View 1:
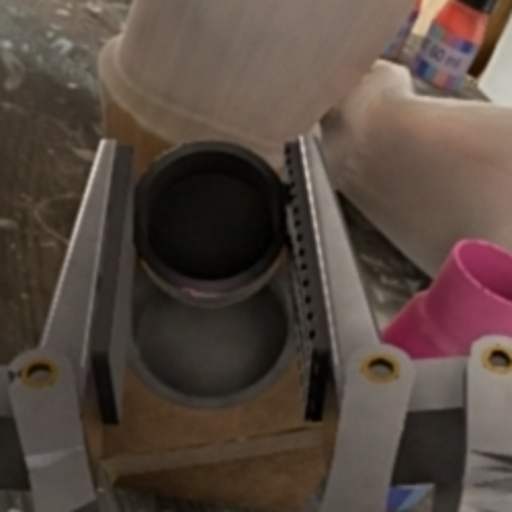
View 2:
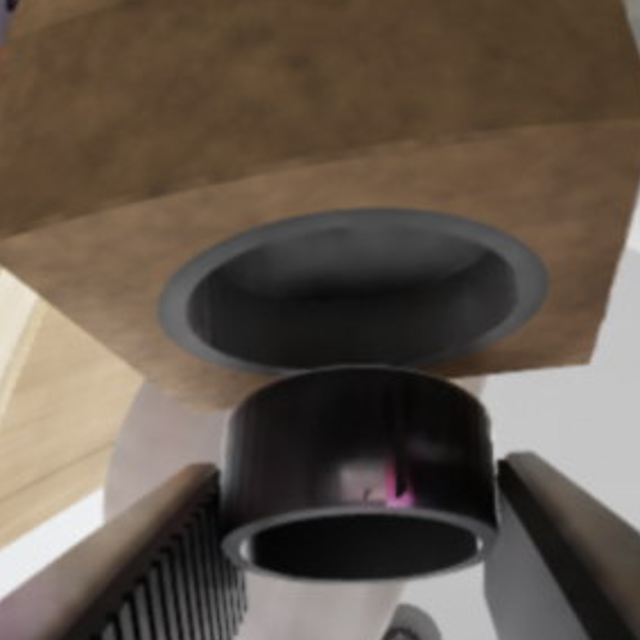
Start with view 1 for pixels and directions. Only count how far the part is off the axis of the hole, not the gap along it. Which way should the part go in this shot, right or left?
It should go left.

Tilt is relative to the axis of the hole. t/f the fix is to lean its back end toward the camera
false

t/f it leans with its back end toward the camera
true

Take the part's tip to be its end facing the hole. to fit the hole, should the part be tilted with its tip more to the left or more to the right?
right

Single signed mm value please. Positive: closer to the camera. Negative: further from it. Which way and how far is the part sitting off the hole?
-18

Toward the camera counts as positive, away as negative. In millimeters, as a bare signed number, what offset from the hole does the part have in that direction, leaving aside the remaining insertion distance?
-18

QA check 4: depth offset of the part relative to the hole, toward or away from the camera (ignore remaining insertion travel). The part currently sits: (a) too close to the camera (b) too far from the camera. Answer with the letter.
b
